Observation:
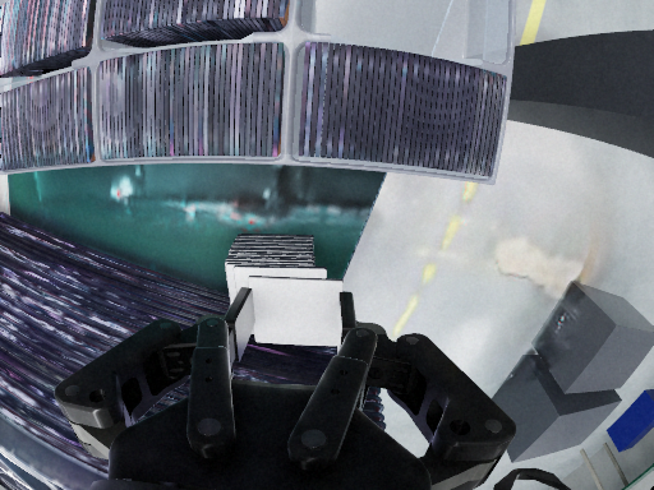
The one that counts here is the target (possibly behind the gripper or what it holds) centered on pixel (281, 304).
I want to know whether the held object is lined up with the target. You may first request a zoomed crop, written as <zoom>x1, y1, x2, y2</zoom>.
<zoom>220, 200, 470, 450</zoom>
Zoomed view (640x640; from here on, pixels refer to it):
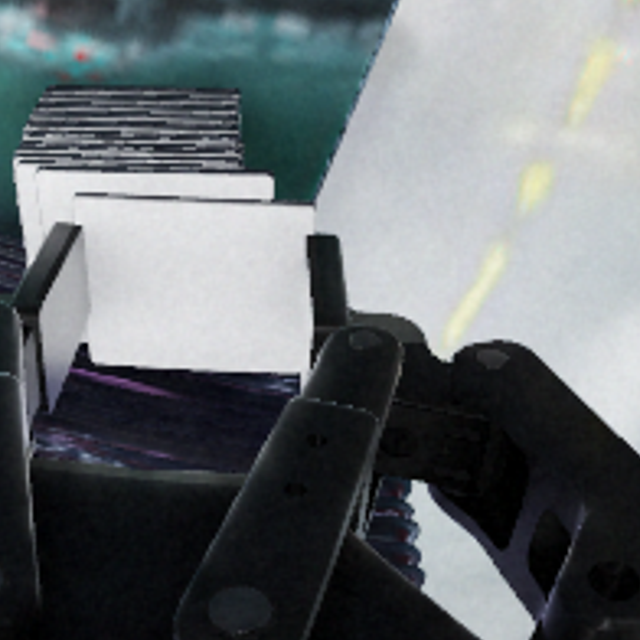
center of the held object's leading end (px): (194, 286)
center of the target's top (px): (157, 266)
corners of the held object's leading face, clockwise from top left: (72, 190), (316, 200), (302, 367), (92, 356)
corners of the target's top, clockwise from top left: (31, 168), (276, 173), (271, 350), (59, 343)
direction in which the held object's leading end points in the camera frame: [0.00, -0.45, 0.89]
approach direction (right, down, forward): [-0.01, -0.43, 0.90]
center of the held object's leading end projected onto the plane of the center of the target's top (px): (195, 282)

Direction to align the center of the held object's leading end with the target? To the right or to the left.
left

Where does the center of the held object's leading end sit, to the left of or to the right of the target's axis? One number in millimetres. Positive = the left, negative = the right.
-8.3

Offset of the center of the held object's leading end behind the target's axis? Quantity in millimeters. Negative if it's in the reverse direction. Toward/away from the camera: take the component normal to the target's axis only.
2.6

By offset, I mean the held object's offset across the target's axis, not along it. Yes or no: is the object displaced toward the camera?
No

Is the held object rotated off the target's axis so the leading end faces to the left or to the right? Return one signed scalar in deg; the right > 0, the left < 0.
1

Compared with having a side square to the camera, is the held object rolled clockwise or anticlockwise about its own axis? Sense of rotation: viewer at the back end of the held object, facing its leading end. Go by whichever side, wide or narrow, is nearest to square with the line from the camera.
anticlockwise
